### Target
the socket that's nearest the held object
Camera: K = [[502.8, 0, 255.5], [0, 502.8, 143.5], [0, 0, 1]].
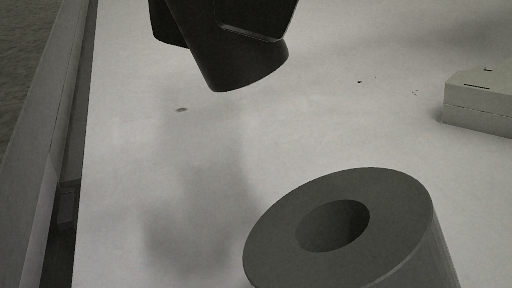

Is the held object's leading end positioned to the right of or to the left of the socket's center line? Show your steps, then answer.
Leading end at (250, 72), socket at (331, 224)
Gap along the axis ≈ 63.4 mm
Pushed straight in, it lands at (320, 224)
Its miss has a component of 10.1 px left
Scale that way ≈ 2.75 px/mm
Offset = 10.1 / 2.75 = 3.7 mm
So: left
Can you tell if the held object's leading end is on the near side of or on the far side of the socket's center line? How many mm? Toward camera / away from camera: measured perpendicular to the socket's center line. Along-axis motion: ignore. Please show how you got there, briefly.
Leading end at (250, 72), socket at (331, 224)
Gap along the axis ≈ 63.4 mm
Pushed straight in, it lands at (320, 224)
Its miss has a component of 5.0 px to the far side
Scale that way ≈ 1.61 px/mm
Offset = 5.0 / 1.61 = 3.1 mm
So: far side, 3.1 mm
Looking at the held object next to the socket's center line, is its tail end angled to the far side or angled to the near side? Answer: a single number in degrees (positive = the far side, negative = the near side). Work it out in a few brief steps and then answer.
If it were straight, the held object would be seen about 74° from end-on
It's seen about 74° from end-on
Its tail end leans 74 - 74 = 0°
So: 0
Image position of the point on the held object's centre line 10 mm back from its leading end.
(237, 43)
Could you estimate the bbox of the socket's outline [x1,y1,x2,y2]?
[294, 199, 369, 252]
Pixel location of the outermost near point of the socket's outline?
(342, 247)
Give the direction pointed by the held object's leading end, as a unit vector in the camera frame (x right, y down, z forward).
[0.40, 0.82, 0.41]
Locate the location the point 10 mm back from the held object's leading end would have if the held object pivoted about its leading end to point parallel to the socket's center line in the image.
(236, 43)
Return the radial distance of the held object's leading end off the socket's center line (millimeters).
4.8 mm
